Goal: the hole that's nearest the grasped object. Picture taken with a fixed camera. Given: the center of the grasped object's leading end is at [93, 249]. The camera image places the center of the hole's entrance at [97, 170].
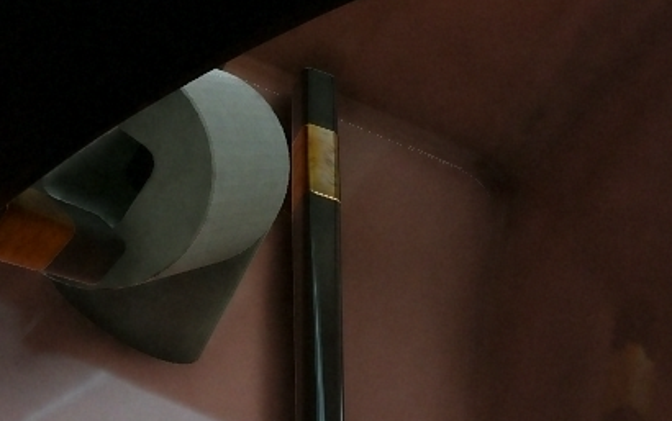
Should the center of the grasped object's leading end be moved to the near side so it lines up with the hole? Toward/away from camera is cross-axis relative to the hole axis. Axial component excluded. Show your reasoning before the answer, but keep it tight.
Leading end at [93, 249], hole at [97, 170]
Gap along the axis ≈ 0.7 mm
Pushed straight in, it lands at [95, 249]
Its miss has a component of 11.9 px to the far side
Scale that way ≈ 8.07 px/mm
Offset = 11.9 / 8.07 = 1.5 mm
Answer: yes

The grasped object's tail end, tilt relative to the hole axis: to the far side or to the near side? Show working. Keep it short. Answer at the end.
Leading end at [93, 249]
10 mm back along its center line: [63, 239]
If it were straight, that would be at [67, 254]
The difference has a component of 2.2 px to the far side
At about 8.43 px/mm, that's 2.2 / 8.43 = 0.3 mm
Its tail end leans asin(0.3 / 10) = 2° that way, so its leading end points to the near side
Answer: far side

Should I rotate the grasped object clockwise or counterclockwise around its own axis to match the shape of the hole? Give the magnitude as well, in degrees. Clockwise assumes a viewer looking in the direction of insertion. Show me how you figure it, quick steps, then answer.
Across its leading end, its midline runs from [74, 271] to [112, 227]
Matched to the hole, that would run from [76, 273] to [110, 225]
So it's rolled about 6° clockwise
Answer: 6 degrees counterclockwise

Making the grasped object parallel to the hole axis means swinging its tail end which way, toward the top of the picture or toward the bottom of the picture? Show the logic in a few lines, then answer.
Leading end at [93, 249]
10 mm back along its center line: [63, 239]
If it were straight, that would be at [67, 254]
The difference has a component of 15.2 px toward the top of the picture
At about 8.79 px/mm, that's 15.2 / 8.79 = 1.7 mm
Its tail end leans asin(1.7 / 10) = 10° that way, so its leading end points toward the bottom of the picture
Answer: down
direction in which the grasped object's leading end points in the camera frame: [0.22, 0.11, 0.97]
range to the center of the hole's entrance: 21.9 cm
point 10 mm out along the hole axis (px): [71, 171]
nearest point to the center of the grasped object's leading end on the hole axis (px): [95, 170]
